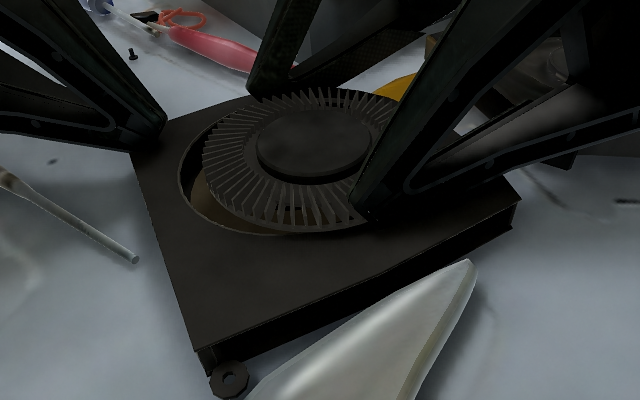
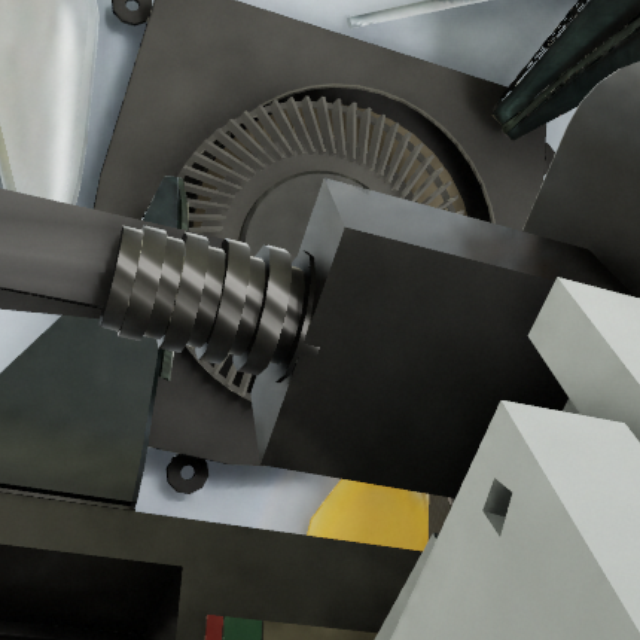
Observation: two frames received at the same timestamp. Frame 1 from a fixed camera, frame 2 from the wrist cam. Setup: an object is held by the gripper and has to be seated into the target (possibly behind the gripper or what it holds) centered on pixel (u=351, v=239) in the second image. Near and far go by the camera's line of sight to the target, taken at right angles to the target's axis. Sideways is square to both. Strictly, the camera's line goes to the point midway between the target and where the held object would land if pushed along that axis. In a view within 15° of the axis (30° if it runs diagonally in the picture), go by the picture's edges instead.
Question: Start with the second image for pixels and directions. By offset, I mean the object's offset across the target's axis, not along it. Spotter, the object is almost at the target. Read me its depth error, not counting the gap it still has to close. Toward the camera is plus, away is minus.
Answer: +8.3 mm
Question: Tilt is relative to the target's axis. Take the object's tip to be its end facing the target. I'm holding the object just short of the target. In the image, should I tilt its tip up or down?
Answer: Down
